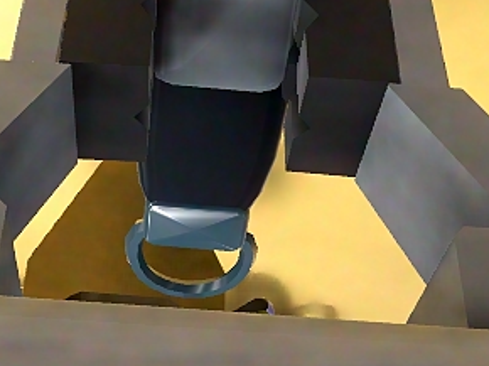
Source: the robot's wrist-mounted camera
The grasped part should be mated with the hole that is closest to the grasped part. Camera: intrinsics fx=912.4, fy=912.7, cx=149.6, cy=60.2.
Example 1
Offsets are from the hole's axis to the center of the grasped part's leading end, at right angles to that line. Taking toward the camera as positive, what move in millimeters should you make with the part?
1.3 mm

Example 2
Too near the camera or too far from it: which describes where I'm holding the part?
Too far from it.

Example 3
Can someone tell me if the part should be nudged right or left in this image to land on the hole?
It should be nudged left.

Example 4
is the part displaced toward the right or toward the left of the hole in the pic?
toward the right
